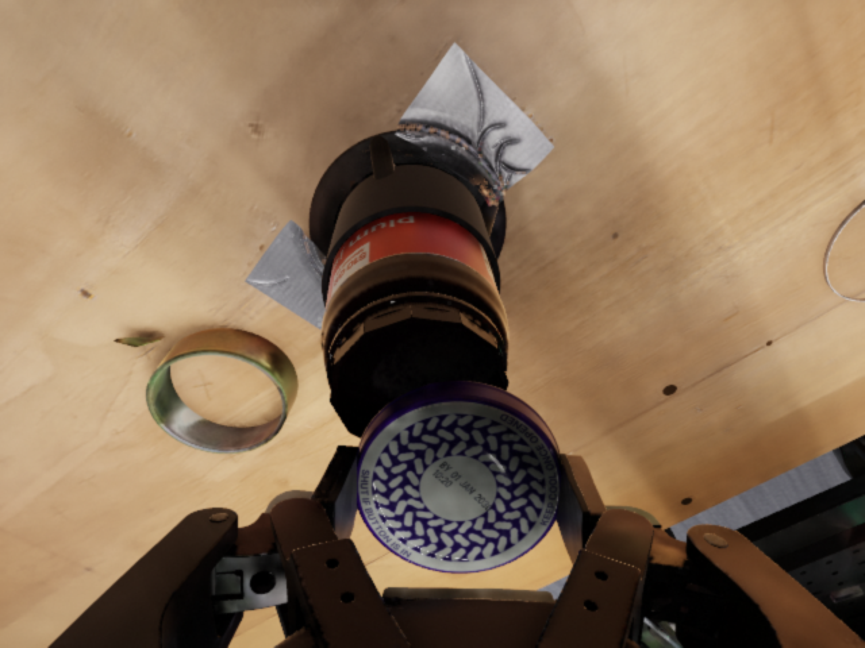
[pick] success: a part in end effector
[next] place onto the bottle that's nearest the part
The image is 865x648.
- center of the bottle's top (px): [419, 392]
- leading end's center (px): [457, 473]
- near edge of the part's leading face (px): [450, 379]
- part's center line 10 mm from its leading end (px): [458, 492]
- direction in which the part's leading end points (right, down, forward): [0.04, -0.33, 0.94]
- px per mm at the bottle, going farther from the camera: 2.3
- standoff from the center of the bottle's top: 19.5 mm
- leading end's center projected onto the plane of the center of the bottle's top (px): [451, 430]
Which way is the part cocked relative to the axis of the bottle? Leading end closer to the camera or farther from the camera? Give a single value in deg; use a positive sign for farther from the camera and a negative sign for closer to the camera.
+15
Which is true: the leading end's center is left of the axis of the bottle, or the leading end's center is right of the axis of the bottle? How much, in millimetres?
right, 9.3 mm
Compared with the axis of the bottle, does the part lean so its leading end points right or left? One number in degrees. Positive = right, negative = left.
+5
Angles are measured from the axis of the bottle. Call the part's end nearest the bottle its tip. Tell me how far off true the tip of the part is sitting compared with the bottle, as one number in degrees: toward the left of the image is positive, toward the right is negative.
-5°
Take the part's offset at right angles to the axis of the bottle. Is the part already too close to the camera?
No
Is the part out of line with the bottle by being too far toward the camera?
No
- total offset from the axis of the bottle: 21.5 mm
